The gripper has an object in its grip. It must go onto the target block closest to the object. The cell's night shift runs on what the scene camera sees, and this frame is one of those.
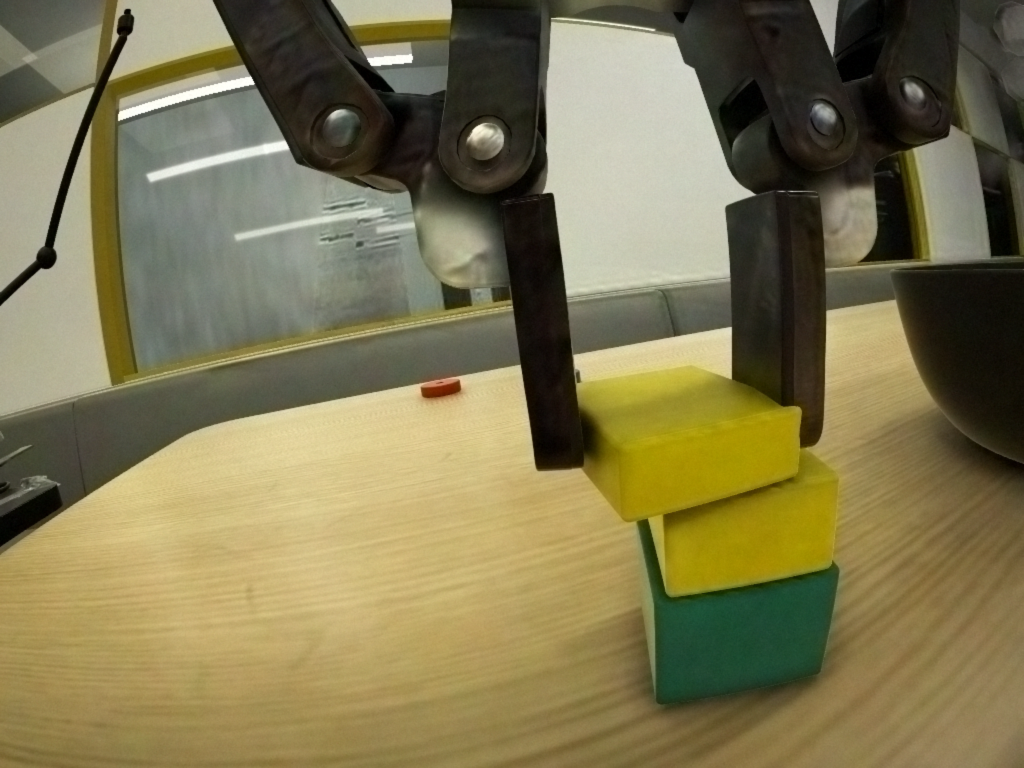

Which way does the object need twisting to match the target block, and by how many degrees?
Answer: Clockwise, 17°

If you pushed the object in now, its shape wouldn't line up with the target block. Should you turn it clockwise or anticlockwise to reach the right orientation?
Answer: Turn it clockwise.

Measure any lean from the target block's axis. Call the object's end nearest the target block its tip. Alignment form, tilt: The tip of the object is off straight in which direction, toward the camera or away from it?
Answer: The tip is off straight by 3° away from the camera.

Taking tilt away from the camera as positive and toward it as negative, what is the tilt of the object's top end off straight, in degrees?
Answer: -3°

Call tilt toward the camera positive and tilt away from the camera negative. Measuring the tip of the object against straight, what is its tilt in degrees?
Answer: -3°

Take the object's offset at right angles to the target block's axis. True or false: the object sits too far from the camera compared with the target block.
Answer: False

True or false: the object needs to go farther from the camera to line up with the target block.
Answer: True

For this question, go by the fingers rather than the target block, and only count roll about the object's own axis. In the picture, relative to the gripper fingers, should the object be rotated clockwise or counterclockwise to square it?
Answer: It should be rotated clockwise.

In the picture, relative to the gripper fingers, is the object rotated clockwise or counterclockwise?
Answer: It's rotated counterclockwise.

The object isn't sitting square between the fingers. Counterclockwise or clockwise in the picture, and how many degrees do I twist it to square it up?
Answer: Clockwise, 15°

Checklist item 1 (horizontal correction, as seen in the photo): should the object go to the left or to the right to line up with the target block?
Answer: Right

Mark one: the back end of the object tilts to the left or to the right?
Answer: right

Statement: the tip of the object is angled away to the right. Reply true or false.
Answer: false
